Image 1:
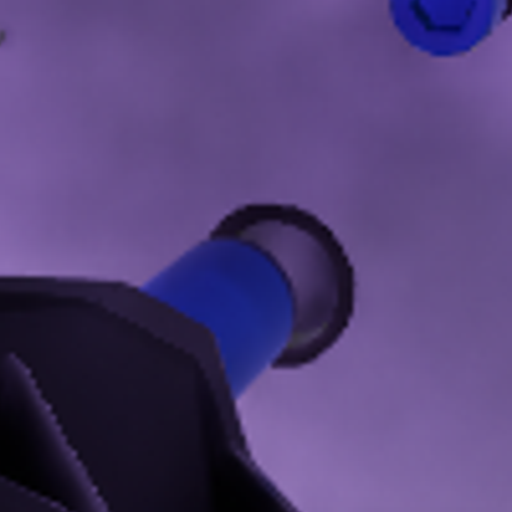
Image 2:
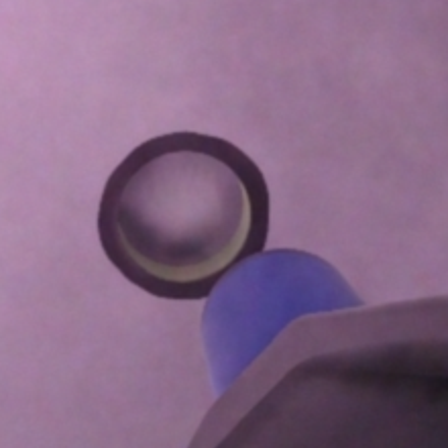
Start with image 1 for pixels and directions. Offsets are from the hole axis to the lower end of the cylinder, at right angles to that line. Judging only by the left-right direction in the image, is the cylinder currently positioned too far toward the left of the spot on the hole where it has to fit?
No

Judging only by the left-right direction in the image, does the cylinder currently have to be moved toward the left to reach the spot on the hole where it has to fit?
Yes

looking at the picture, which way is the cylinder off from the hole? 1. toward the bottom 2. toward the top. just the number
2
